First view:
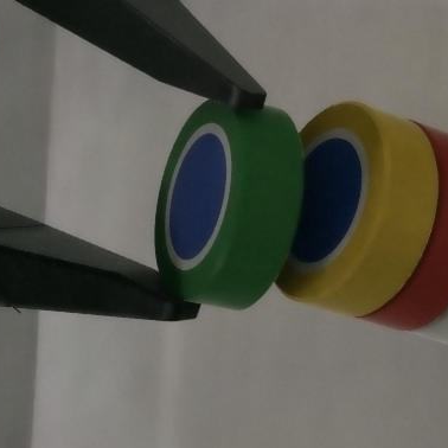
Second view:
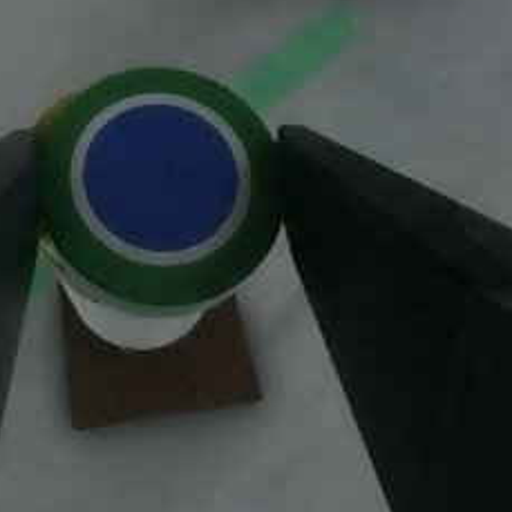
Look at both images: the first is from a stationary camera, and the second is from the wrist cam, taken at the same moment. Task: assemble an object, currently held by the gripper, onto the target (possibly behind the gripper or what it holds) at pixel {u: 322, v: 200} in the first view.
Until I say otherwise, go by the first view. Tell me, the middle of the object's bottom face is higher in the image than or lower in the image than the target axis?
lower
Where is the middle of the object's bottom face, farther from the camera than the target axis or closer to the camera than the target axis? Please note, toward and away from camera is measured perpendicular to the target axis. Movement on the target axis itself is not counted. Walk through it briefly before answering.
The first view: leading end at [257, 209], target at [322, 200]
The second view: leading end at [155, 198], target at [115, 163]
Let g be the gap along the axis, d the offset away from the first view's camera, and s the offset downward in the first view
s ≈ 5.6 mm
In the first view it looks 11.5 mm out along the axis: 0.84 g + 0.54 d = 11.5
In the second view it looks -7.6 mm out along the axis: 0.45 g - 0.89 d - 0.01 s = -7.6
Solving: g = 6.2 mm, d = 11.6 mm
Answer: farther
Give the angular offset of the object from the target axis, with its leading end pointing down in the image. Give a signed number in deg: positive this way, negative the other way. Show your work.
Leading end at [257, 209]
10 mm back along its center line: [211, 199]
If it were straight, that would be at [215, 195]
The difference has a component of 4.6 px down in the image
At about 5.18 px/mm, that's 4.6 / 5.18 = 0.9 mm
Its rear end leans asin(0.9 / 10) = 5° that way, so its leading end points up in the image
Answer: -5
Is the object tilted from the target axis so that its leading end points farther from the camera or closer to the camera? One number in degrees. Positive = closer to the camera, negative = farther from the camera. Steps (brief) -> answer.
If it were straight, the object would be seen about 59° from end-on
It's seen about 65° from end-on
Its rear end leans 65 - 59 = 6° farther from the camera, so its leading end points closer to the camera
Answer: 6
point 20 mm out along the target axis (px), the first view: [237, 172]
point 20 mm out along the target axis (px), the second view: [104, 111]
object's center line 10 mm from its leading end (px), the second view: [159, 179]
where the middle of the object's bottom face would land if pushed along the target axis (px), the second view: [157, 211]
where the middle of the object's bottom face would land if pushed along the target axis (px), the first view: [283, 217]
